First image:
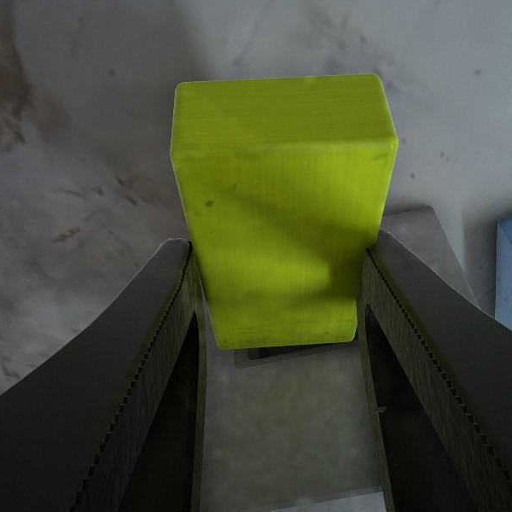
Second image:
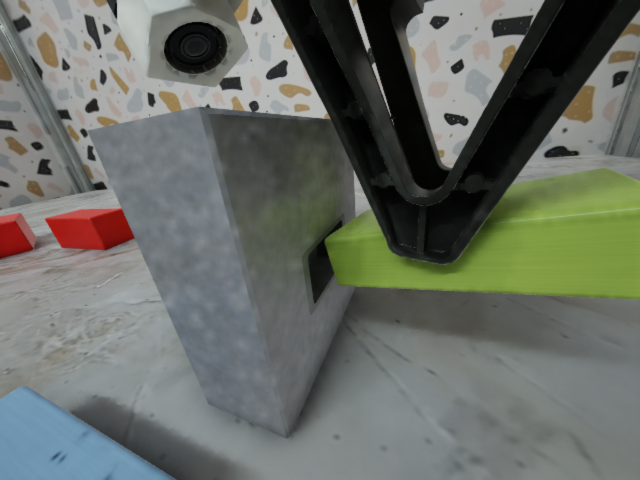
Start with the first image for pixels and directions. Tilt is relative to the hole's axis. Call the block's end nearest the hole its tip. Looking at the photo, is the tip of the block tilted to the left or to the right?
To the left.
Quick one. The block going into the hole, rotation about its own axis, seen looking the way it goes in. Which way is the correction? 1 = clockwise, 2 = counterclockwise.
2
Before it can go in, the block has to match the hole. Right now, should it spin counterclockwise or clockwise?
counterclockwise
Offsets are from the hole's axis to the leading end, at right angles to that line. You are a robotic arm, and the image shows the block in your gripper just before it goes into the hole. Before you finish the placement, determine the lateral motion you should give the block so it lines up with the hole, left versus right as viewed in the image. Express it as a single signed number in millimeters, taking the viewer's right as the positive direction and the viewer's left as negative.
+5 mm
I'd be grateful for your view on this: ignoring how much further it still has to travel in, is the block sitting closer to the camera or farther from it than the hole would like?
closer
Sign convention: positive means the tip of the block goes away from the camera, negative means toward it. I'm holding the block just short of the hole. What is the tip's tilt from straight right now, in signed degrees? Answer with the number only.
16
